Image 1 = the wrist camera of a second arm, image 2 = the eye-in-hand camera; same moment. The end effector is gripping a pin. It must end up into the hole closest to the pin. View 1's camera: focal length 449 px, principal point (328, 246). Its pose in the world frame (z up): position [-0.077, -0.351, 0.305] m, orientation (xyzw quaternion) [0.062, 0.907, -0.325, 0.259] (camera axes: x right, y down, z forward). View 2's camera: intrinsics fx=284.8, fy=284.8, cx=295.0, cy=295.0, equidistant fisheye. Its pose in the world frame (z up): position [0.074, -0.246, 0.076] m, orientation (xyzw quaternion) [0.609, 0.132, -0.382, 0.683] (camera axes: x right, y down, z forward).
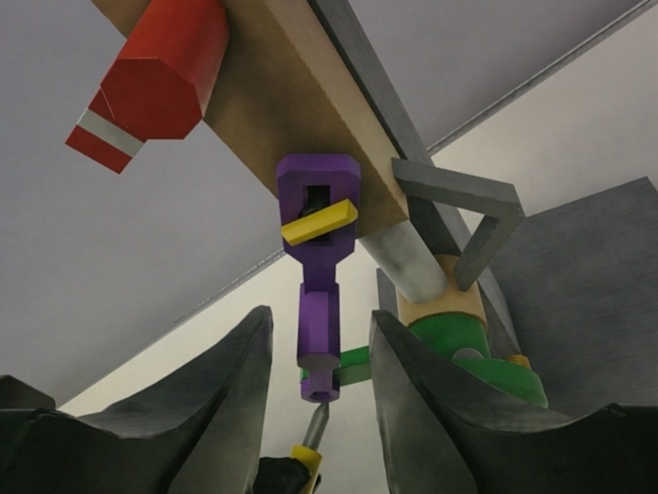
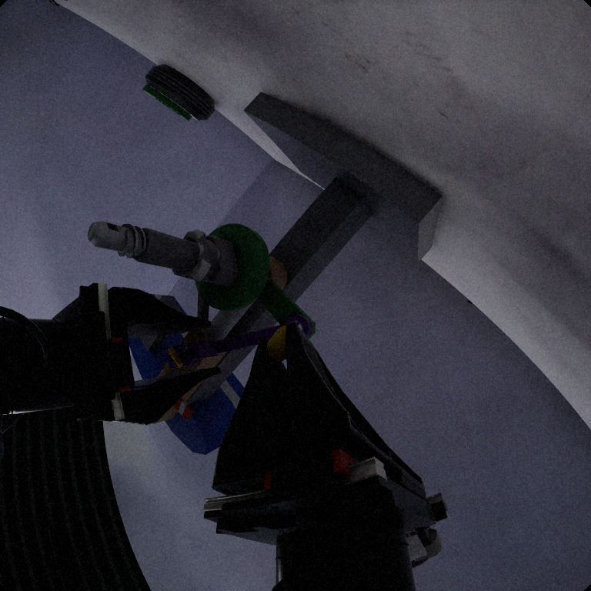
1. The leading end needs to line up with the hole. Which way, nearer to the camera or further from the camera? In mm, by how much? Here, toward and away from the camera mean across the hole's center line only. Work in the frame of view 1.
1 mm nearer
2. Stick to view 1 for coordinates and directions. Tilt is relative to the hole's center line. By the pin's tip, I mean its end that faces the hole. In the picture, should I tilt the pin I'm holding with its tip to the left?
Yes
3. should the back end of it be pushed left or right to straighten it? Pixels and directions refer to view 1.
right
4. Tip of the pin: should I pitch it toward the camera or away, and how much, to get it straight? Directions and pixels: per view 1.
Away, 6.6°
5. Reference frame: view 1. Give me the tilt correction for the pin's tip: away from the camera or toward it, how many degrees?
Away from the camera, 6.6°
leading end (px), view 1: (326, 401)
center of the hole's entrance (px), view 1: (320, 395)
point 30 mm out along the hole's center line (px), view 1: (320, 466)
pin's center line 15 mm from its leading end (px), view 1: (314, 434)
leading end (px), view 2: (295, 323)
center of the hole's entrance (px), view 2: (295, 328)
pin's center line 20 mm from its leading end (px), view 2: (288, 334)
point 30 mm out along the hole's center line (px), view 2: (274, 329)
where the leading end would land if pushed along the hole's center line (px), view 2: (296, 323)
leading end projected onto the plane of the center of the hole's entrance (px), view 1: (326, 396)
